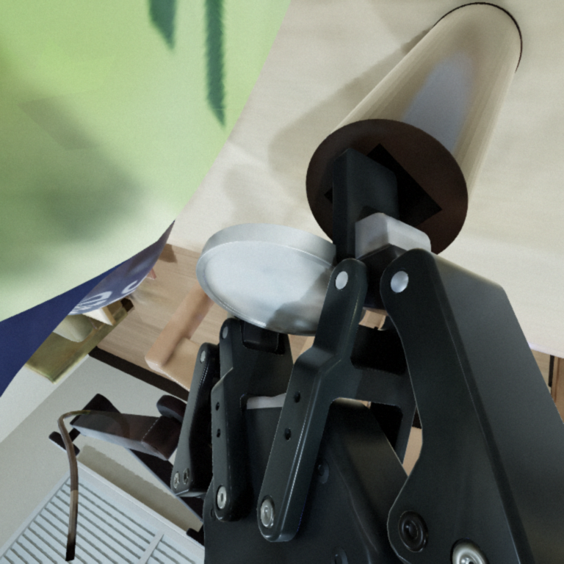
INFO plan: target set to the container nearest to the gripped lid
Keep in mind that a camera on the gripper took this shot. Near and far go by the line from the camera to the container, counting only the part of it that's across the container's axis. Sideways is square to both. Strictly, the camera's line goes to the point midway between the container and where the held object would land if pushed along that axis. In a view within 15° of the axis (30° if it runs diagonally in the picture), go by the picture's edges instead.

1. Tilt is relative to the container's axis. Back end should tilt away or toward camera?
toward
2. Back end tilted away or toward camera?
away
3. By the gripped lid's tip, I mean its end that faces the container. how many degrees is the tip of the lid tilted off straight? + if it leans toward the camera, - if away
+6.6°
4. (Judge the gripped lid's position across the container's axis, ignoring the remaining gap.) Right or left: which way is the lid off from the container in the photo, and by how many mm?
Left, 11.6 mm
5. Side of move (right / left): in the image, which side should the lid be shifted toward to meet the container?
Right
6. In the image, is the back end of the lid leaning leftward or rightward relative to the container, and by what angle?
Rightward, 17.0°
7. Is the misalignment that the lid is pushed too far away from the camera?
Yes
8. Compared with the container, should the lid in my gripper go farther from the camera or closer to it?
It should go closer to the camera.
